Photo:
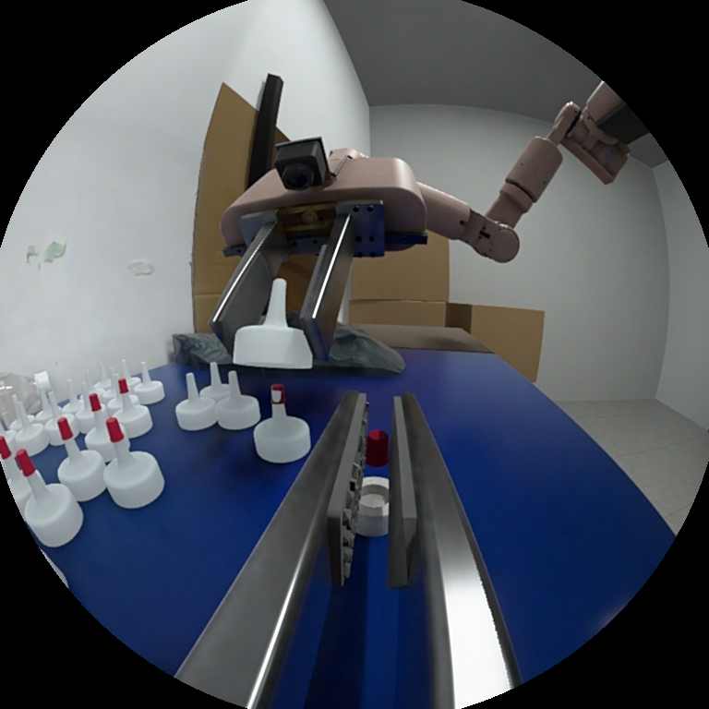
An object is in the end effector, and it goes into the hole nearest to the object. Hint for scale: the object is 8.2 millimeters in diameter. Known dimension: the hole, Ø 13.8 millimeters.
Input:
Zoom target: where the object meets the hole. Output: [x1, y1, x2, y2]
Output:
[290, 420, 450, 580]
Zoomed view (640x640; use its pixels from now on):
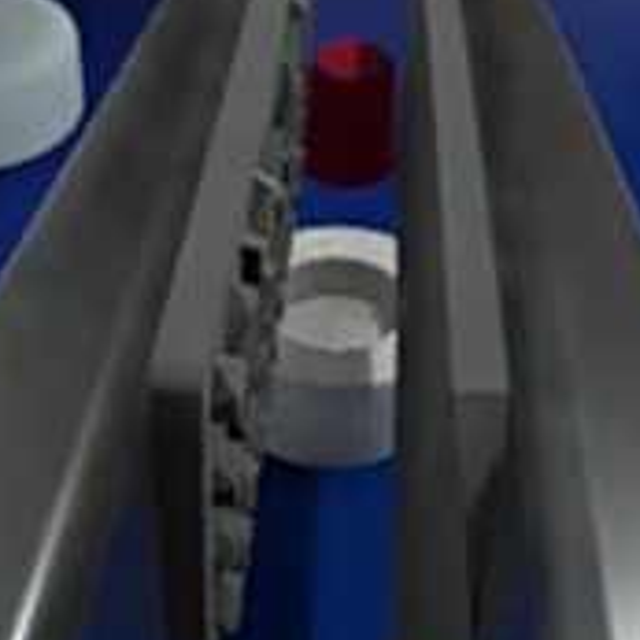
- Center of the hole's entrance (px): (336, 301)
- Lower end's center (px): (346, 159)
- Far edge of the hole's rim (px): (339, 256)
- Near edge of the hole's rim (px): (333, 349)
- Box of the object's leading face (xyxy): [296, 130, 396, 190]
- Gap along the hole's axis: 22.8 mm
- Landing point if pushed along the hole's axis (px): (335, 346)
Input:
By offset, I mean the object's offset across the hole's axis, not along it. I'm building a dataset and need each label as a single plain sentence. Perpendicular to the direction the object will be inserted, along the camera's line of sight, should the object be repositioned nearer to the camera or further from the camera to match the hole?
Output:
It should be repositioned further from the camera.
